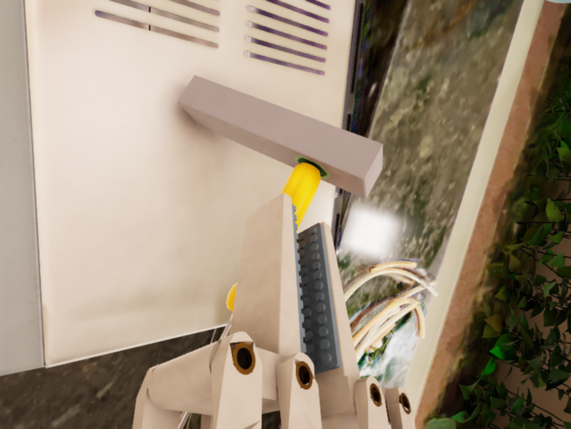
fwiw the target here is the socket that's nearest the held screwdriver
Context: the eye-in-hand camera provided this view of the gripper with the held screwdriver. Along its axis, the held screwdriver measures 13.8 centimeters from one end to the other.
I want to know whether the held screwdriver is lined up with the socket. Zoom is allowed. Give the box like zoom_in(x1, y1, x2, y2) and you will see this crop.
zoom_in(270, 140, 370, 240)
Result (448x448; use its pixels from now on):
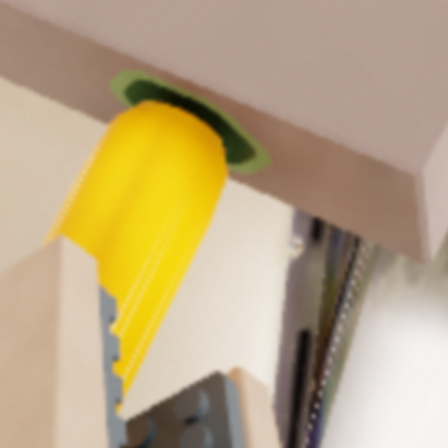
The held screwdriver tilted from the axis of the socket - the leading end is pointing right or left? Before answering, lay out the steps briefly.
Leading end at [182, 123]
10 mm back along its center line: [135, 214]
If it were straight, that would be at [131, 213]
The difference has a component of 4.7 px right
At about 10.66 px/mm, that's 4.7 / 10.66 = 0.4 mm
Its tail end leans asin(0.4 / 10) = 2° that way, so its leading end points left
=> Left
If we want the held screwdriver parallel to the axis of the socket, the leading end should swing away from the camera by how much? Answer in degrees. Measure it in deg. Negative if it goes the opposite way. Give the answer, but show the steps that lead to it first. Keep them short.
Leading end at [182, 123]
10 mm back along its center line: [135, 214]
If it were straight, that would be at [131, 213]
The difference has a component of 1.4 px towards the camera
At about 2.39 px/mm, that's 1.4 / 2.39 = 0.6 mm
Its tail end leans asin(0.6 / 10) = 3° that way, so its leading end points away from the camera
=> -3
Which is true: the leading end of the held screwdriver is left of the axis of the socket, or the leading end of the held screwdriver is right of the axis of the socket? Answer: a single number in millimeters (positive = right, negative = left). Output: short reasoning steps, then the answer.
Leading end at [182, 123], socket at [189, 123]
Gap along the axis ≈ 0.4 mm
Pushed straight in, it lands at [184, 120]
Its miss has a component of 5.8 px left
Scale that way ≈ 10.52 px/mm
Offset = 5.8 / 10.52 = 0.6 mm
=> -0.6
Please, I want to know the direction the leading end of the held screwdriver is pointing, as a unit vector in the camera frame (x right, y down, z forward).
[0.45, -0.87, 0.19]
